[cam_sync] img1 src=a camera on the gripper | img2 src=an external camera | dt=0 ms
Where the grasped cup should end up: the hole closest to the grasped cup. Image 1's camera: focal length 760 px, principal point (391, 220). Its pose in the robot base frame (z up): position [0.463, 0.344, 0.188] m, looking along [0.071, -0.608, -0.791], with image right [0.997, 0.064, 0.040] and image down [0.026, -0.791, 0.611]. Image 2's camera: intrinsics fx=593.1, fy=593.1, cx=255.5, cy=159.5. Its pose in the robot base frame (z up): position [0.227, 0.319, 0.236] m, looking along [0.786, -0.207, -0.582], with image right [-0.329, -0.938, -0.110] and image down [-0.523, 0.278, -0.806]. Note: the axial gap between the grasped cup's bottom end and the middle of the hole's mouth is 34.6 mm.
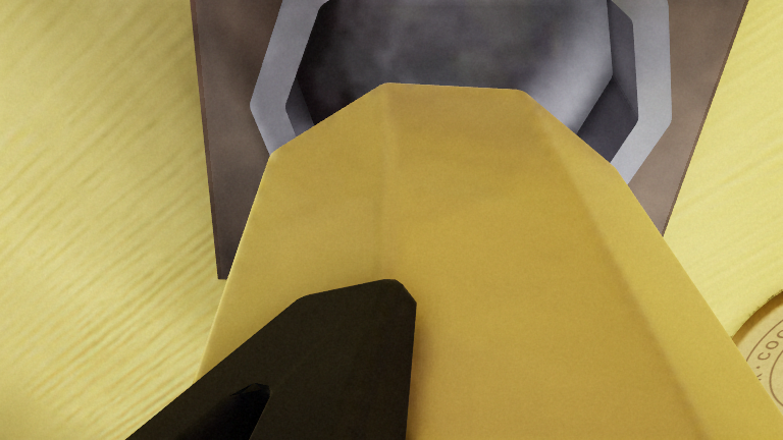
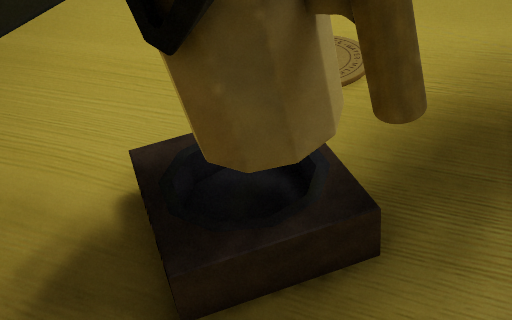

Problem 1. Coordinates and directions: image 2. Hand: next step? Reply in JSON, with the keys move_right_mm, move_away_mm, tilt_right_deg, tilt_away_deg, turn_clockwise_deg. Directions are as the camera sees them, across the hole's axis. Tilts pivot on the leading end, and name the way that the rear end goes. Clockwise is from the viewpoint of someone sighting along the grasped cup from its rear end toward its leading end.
{"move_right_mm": -17.4, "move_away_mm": 4.2, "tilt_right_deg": 8, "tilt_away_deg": 4, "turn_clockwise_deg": 0}
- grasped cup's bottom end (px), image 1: (434, 261)
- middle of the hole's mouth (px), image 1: (464, 113)
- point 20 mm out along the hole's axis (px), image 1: (475, 161)
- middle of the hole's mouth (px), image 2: (243, 173)
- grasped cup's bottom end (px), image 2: (268, 122)
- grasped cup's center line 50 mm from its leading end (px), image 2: (245, 40)
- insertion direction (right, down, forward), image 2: [0.11, 0.81, 0.58]
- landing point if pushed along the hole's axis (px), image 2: (274, 173)
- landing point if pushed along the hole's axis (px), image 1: (422, 169)
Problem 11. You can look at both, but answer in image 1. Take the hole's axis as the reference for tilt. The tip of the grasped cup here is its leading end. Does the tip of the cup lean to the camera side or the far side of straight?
It leans to the far side, by 9°.
